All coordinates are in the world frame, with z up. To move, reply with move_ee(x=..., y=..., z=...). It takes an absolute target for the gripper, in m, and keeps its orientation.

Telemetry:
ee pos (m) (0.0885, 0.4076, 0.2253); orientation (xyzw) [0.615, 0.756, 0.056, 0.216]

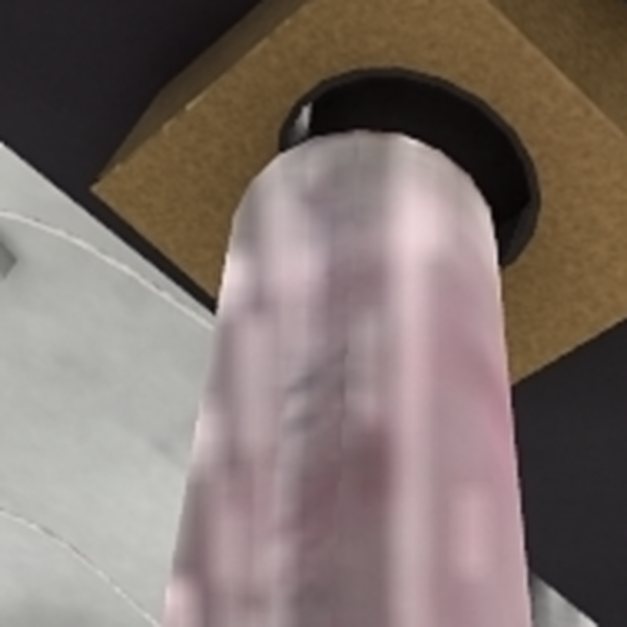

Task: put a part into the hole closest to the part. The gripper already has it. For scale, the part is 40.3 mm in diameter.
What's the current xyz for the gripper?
(0.0885, 0.4076, 0.2253)

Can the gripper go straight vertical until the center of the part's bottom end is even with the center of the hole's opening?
move_ee(x=0.0885, y=0.4076, z=0.2079)

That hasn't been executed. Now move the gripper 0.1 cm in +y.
move_ee(x=0.0885, y=0.4086, z=0.2253)
